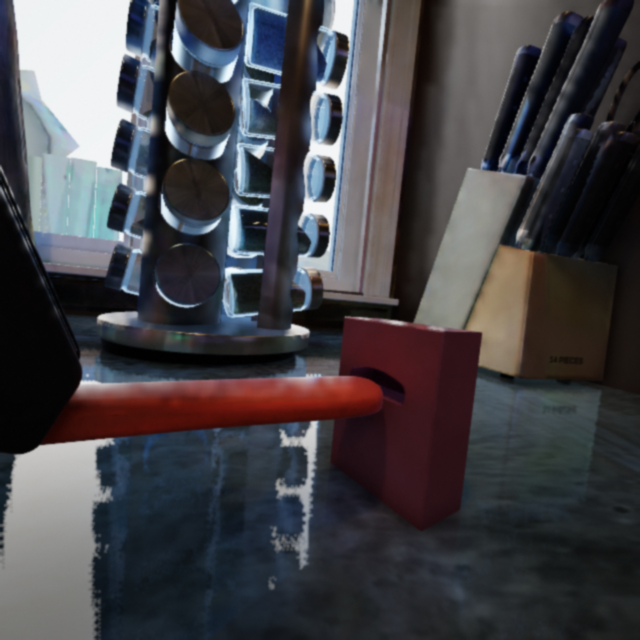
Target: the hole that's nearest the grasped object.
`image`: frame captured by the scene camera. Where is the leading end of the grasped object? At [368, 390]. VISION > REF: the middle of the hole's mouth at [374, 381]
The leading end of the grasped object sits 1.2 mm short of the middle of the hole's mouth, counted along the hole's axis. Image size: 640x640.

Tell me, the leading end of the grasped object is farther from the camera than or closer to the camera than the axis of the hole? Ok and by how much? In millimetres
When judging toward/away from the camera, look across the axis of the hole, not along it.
Farther, 2 mm

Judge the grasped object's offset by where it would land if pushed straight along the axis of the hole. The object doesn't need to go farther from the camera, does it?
No, it doesn't.

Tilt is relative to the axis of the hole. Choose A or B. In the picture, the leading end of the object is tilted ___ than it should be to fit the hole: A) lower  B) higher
A

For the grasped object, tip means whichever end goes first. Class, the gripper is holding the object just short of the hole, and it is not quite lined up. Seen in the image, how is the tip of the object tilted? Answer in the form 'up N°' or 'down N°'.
down 2°

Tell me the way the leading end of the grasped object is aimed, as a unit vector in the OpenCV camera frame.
[0.76, 0.09, 0.65]

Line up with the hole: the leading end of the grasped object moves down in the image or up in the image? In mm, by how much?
Up, 2 mm

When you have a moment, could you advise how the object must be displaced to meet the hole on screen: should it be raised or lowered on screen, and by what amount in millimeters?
Raised, 2 mm

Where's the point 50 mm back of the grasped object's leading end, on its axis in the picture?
[204, 402]

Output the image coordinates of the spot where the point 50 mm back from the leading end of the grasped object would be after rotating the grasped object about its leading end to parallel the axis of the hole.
[197, 411]

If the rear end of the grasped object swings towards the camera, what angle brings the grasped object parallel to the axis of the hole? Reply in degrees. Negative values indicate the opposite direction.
-5
